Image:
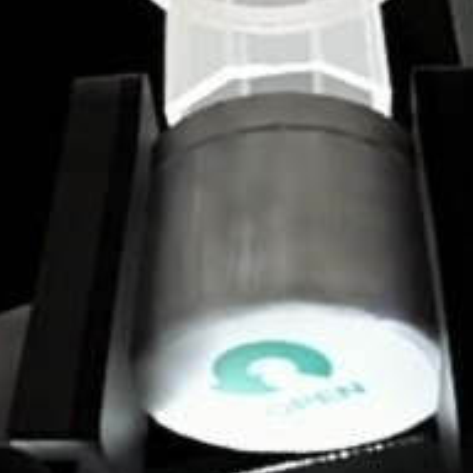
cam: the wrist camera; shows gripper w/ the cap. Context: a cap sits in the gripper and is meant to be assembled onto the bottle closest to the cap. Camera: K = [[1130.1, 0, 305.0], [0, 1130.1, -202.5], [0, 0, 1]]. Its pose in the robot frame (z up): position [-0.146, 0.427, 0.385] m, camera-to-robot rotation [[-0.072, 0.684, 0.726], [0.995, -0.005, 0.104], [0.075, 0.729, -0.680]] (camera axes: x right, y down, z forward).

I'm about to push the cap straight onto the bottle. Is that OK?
No. Swing the cap's tail end 3 deg right and 10 deg to the far side, pivoting on its leading end. Shift the cap 3.8 mm to the near side. Then slide it straight on.

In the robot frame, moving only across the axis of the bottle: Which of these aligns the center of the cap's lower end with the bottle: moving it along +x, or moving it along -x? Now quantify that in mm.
-x, 3.8 mm

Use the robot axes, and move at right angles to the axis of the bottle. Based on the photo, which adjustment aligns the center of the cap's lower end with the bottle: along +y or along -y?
-y

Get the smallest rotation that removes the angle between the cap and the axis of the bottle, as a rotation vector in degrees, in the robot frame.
[-4, 9, 0]

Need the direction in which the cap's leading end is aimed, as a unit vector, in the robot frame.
[0.16, 0.07, -0.98]
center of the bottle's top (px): (280, 121)
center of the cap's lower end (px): (287, 184)
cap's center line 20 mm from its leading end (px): (287, 374)
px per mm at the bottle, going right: 9.4
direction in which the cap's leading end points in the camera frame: [-0.01, -0.61, 0.79]
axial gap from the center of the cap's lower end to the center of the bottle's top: 5.2 mm
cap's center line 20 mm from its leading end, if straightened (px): (301, 388)
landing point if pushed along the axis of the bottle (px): (284, 138)
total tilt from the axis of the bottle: 10 deg
